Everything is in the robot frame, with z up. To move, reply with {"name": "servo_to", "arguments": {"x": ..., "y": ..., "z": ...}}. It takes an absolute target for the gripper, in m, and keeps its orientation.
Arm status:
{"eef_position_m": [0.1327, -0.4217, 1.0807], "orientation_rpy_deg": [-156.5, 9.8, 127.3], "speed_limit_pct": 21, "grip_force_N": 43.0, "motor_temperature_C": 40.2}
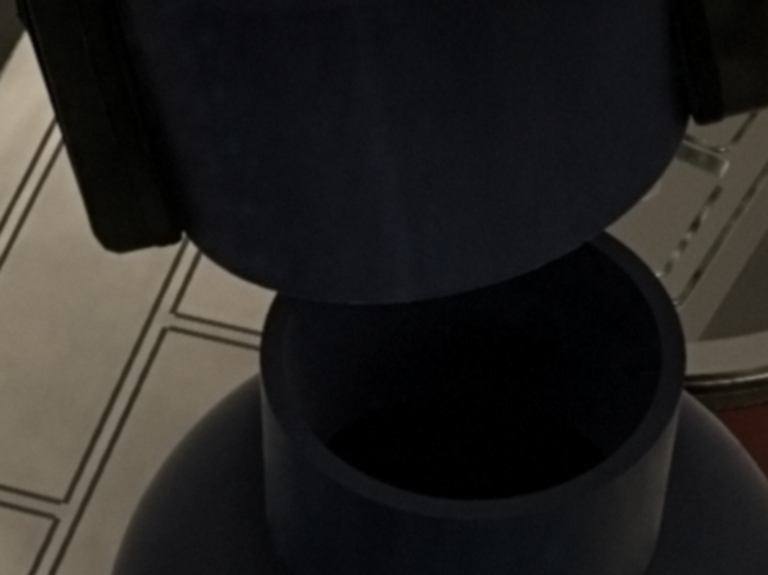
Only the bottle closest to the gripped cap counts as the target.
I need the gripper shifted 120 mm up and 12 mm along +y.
{"name": "servo_to", "arguments": {"x": 0.1327, "y": -0.4097, "z": 1.2007}}

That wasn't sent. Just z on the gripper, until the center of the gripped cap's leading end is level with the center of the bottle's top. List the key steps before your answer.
Now at [0.1327, -0.4217, 1.0807]
Move by [0.0000, 0.0000, -0.0212]
x: 0.1327 + 0.0000 = 0.1327
y: -0.4217 + 0.0000 = -0.4217
z: 1.0807 - 0.0212 = 1.0595
So: {"name": "servo_to", "arguments": {"x": 0.1327, "y": -0.4217, "z": 1.0595}}
